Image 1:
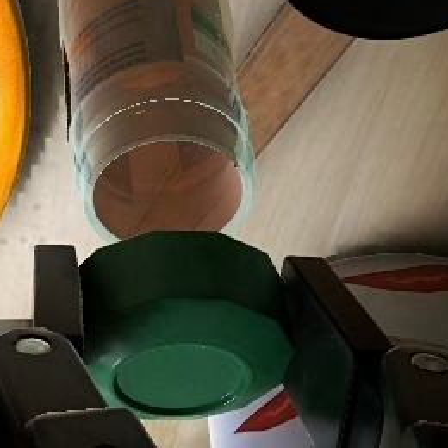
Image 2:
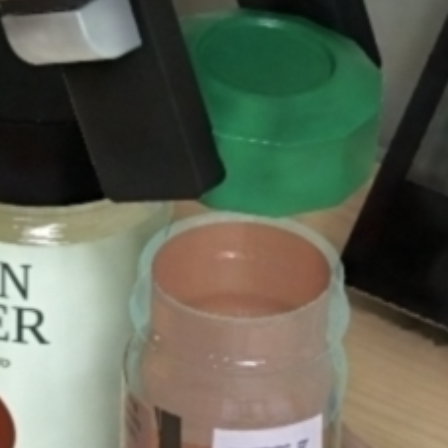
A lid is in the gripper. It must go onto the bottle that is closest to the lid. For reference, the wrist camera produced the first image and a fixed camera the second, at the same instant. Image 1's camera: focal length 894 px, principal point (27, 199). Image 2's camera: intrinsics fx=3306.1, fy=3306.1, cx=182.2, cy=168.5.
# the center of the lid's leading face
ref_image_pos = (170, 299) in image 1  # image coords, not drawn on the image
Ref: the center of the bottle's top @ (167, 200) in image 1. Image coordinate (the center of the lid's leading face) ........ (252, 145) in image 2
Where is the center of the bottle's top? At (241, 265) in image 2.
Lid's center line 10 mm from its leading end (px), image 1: (175, 345)
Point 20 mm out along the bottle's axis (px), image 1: (176, 272)
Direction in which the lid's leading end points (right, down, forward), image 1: [0.02, -0.74, 0.67]
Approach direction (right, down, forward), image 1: [0.03, -0.67, 0.74]
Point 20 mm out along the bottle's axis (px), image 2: (246, 164)
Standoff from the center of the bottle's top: 25 mm
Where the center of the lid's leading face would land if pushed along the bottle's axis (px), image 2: (246, 272)
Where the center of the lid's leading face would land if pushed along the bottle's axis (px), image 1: (159, 207)
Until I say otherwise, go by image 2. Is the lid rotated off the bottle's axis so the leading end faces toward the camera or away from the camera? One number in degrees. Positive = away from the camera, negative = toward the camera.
2
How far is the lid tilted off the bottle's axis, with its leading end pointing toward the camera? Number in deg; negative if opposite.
-2
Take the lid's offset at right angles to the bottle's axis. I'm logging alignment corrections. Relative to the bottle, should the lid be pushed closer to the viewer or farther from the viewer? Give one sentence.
It should be pushed farther from the viewer.
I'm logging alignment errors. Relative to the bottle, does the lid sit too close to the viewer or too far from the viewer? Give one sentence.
It sits too close to the viewer.
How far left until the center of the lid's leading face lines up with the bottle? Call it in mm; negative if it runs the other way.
1
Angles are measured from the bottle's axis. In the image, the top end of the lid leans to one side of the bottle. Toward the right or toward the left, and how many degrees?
Toward the right, 5°
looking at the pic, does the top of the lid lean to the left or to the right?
right
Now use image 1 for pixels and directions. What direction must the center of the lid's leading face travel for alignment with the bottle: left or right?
Right
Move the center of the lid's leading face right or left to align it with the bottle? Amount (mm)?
2 mm right
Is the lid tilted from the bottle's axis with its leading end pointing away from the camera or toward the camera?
Toward
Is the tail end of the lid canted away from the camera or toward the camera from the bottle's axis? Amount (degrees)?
5° away
